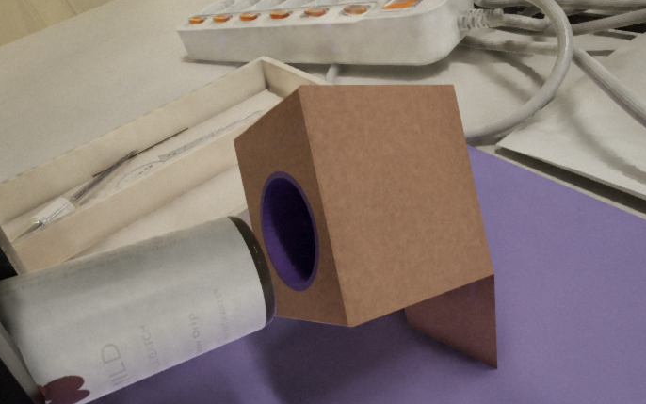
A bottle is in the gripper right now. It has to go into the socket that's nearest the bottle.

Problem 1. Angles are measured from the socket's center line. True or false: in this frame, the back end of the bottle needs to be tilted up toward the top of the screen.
True
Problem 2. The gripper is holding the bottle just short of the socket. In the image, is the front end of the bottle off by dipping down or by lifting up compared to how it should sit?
up
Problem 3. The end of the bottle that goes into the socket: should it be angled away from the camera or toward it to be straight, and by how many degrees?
Away from the camera, 6°
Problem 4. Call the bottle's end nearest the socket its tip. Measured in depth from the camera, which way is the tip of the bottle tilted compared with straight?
Toward the camera
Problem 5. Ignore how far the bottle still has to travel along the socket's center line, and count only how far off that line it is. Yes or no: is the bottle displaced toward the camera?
Yes
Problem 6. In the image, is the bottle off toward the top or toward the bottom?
Bottom
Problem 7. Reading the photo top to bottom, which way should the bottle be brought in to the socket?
Toward the top
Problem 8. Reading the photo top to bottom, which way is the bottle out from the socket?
Toward the bottom
